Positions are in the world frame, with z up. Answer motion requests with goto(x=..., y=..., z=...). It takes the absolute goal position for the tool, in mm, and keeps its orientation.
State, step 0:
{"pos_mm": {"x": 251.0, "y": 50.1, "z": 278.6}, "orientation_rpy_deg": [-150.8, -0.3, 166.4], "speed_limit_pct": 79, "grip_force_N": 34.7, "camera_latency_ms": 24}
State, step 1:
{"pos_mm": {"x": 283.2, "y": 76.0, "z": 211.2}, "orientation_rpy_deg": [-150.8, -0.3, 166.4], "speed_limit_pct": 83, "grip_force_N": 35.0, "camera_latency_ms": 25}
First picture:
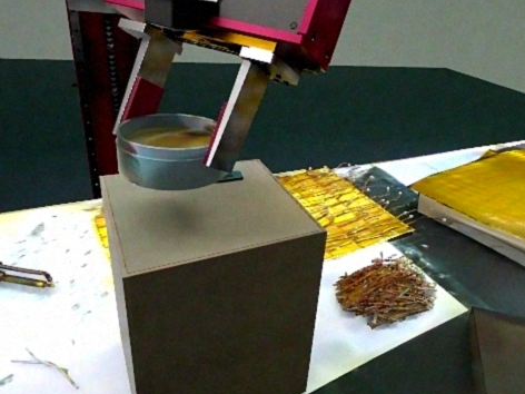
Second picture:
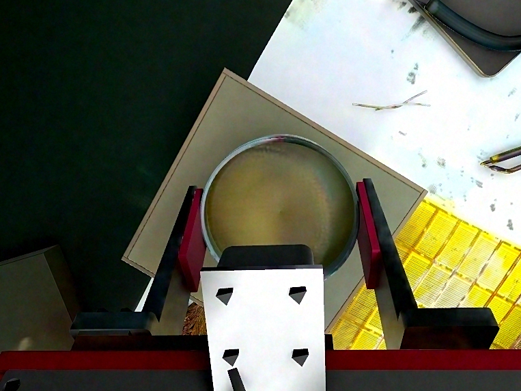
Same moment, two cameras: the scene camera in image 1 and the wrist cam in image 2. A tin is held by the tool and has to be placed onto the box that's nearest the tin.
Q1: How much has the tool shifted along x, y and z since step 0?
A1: {"x": 32.2, "y": 25.9, "z": -67.4}
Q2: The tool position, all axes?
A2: {"x": 283.2, "y": 76.0, "z": 211.2}
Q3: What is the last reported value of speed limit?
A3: 83%
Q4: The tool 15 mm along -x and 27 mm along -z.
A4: goto(x=268.2, y=76.0, z=184.2)
